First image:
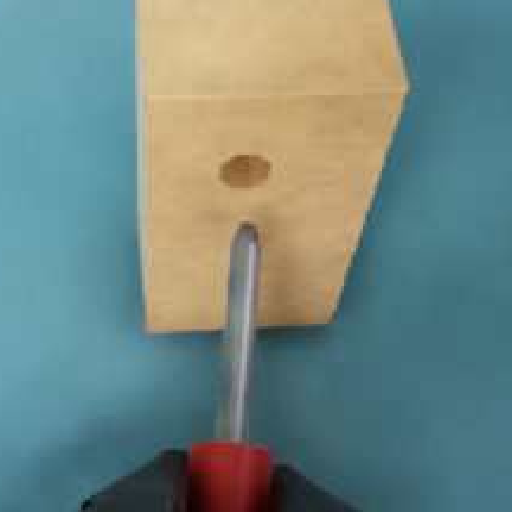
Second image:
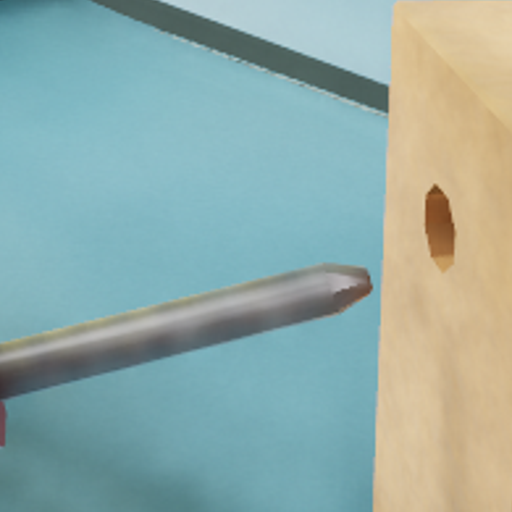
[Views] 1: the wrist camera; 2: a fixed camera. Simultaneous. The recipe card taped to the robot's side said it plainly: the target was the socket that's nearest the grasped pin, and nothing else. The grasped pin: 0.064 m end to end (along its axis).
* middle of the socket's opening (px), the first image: x=244, y=171
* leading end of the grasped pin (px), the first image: x=247, y=224
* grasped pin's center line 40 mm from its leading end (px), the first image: x=229, y=461
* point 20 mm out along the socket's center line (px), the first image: x=258, y=272
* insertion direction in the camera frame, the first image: [-0.08, -0.89, 0.44]
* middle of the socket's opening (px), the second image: x=439, y=228
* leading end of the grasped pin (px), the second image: x=370, y=278
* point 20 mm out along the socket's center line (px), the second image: x=238, y=247
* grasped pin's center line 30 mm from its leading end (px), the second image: x=64, y=356
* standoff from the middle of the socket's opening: 7 mm
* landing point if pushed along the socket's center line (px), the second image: x=437, y=271
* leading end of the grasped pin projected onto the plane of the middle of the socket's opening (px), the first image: x=242, y=190
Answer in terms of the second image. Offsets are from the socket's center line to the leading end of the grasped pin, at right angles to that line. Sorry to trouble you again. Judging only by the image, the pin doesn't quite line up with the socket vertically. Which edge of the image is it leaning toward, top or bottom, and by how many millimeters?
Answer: Bottom, 4 mm
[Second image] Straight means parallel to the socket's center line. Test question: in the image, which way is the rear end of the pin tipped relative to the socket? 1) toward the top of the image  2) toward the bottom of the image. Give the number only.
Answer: 2
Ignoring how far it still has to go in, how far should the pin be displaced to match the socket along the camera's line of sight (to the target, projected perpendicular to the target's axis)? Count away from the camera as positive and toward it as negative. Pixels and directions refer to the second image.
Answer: -2 mm
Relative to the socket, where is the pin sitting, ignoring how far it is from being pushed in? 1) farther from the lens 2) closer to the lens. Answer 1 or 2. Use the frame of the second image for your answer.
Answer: 1
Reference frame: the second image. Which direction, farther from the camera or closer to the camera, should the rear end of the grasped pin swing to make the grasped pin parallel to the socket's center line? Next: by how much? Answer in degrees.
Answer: closer, 15°
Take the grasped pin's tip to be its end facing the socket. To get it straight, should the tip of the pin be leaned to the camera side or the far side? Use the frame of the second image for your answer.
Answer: Lean it 15° to the far side.
